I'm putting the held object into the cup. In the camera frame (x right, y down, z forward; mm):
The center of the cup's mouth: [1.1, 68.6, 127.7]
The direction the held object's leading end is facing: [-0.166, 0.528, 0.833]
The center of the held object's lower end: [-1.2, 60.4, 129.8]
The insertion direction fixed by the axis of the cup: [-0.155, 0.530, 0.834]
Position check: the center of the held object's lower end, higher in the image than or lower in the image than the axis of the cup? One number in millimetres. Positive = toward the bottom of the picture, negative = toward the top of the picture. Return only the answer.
-8

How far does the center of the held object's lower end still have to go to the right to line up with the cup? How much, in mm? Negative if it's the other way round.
+3

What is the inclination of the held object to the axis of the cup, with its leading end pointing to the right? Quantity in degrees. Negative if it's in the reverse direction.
-1
